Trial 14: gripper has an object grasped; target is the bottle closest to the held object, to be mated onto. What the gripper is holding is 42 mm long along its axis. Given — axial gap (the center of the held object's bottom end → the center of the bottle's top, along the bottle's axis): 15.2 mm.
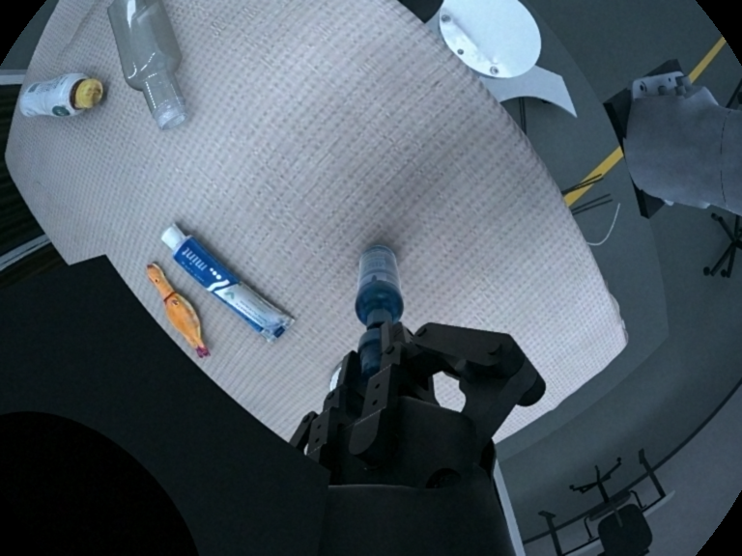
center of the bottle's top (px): (379, 332)
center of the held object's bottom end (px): (377, 344)
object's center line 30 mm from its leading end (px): (376, 368)
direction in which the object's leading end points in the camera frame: [0.04, -0.25, 0.97]
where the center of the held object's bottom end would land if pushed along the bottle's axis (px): (377, 330)
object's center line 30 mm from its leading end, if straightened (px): (377, 375)
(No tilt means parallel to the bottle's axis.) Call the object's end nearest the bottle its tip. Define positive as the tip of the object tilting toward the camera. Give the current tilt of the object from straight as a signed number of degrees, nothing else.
-10
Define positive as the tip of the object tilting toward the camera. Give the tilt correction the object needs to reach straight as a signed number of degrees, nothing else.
10
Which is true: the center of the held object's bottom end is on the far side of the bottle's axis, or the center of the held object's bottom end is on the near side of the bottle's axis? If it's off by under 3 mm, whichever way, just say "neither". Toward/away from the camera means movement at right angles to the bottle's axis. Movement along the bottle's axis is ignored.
neither
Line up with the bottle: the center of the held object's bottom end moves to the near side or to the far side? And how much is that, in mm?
far side, 1.1 mm
